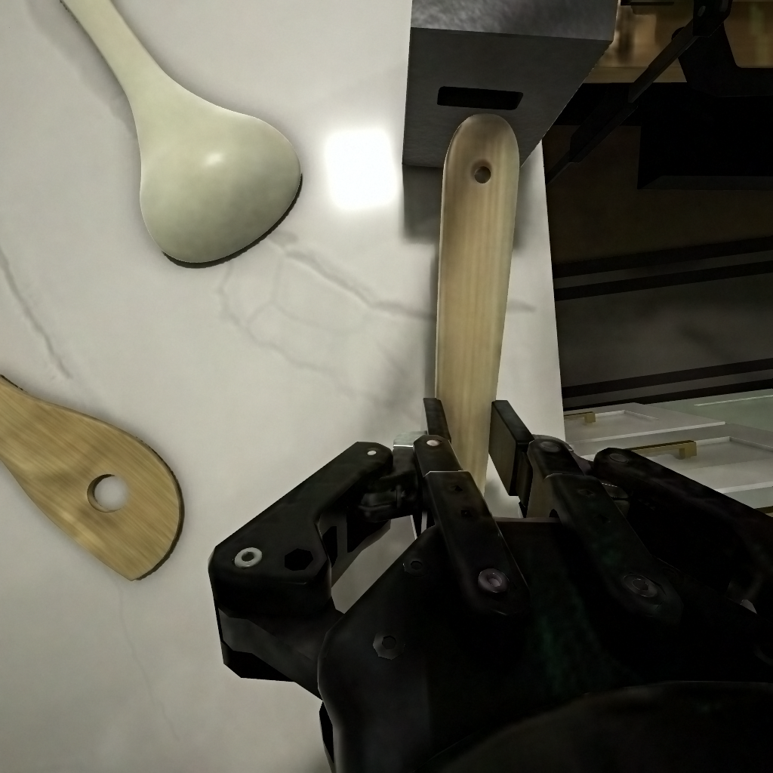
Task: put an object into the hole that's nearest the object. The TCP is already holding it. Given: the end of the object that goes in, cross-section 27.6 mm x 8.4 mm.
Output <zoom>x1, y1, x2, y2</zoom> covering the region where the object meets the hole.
<zoom>340, 0, 710, 370</zoom>
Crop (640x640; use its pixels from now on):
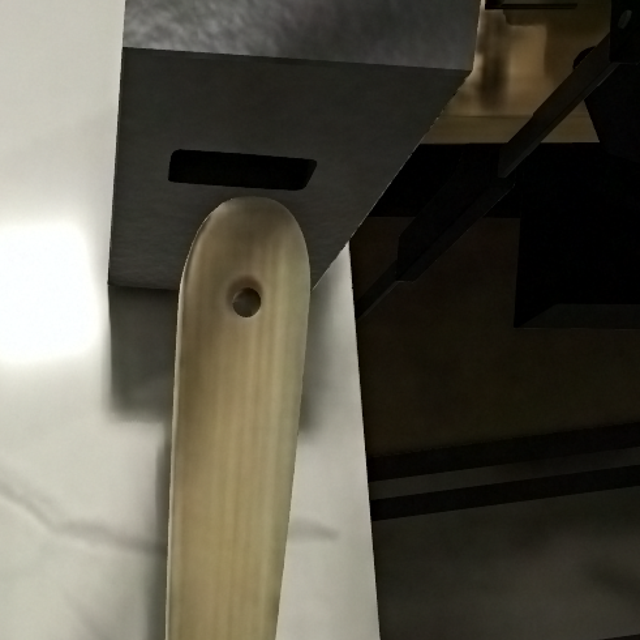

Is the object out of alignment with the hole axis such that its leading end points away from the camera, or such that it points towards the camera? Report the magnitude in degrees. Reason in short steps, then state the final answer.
Leading end at [250, 202]
50 mm back along its center line: [229, 446]
If it were straight, that would be at [229, 443]
The difference has a component of 3.6 px away from the camera
At about 1.04 px/mm, that's 3.6 / 1.04 = 3.5 mm
Its tail end leans asin(3.5 / 50) = 4° that way, so its leading end points towards the camera
So: 4 degrees towards

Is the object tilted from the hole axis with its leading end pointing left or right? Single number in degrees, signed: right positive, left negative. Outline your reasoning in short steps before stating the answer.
Leading end at [250, 202]
50 mm back along its center line: [229, 446]
If it were straight, that would be at [229, 443]
The difference has a component of 0.7 px right
At about 4.57 px/mm, that's 0.7 / 4.57 = 0.2 mm
Its tail end leans asin(0.2 / 50) = 0° that way
So: 0

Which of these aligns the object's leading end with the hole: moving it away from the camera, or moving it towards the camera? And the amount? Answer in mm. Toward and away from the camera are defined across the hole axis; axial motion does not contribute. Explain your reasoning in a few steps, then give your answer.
Leading end at [250, 202], hole at [240, 170]
Gap along the axis ≈ 7.7 mm
Pushed straight in, it lands at [254, 164]
Its miss has a component of 6.2 px towards the camera
Scale that way ≈ 2.92 px/mm
Offset = 6.2 / 2.92 = 2.1 mm
So: 2.1 mm away

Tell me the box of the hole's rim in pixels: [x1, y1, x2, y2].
[166, 148, 320, 191]

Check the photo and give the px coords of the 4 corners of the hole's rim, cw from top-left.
[172, 148], [320, 158], [303, 191], [166, 182]
